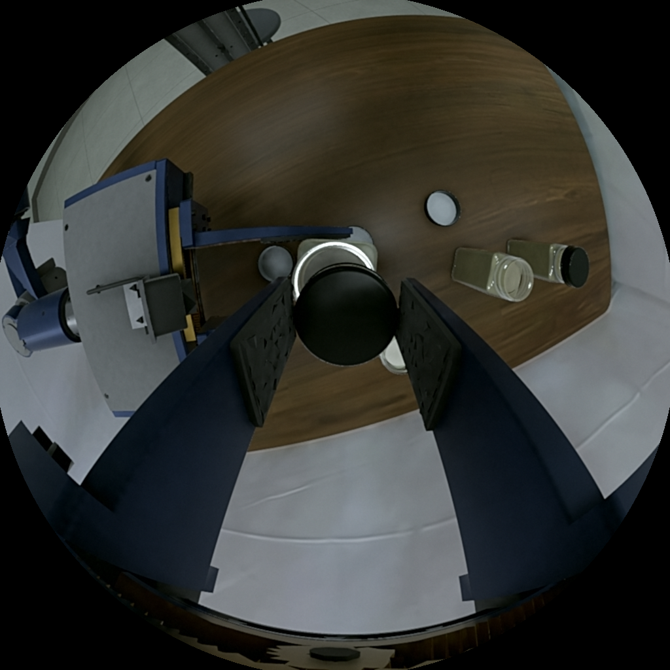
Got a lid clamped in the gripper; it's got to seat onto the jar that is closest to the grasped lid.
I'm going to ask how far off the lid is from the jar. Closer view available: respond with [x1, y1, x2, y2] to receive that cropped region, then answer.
[200, 180, 440, 420]
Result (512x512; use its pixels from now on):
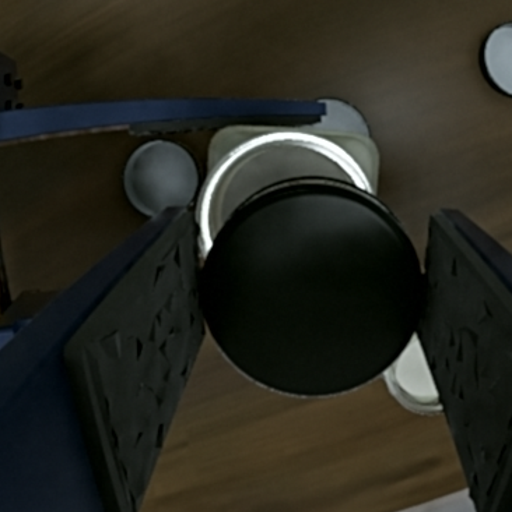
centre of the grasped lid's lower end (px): (312, 280)
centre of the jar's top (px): (285, 225)
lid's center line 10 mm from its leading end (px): (311, 294)
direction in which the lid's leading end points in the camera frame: [0.06, -0.35, 0.94]
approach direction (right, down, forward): [0.05, -0.36, 0.93]
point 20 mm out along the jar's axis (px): (278, 246)
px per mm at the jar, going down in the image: 4.9
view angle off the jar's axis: 10.0°
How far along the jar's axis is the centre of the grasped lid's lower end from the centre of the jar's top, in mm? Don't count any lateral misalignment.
Unclear when looking along the axis: about 0 to 7 mm. A look from the side would help.
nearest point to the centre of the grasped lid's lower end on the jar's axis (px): (284, 228)
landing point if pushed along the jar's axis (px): (312, 276)
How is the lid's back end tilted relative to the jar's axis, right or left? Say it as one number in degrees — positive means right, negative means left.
-0.4
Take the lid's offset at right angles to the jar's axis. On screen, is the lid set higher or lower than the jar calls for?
lower
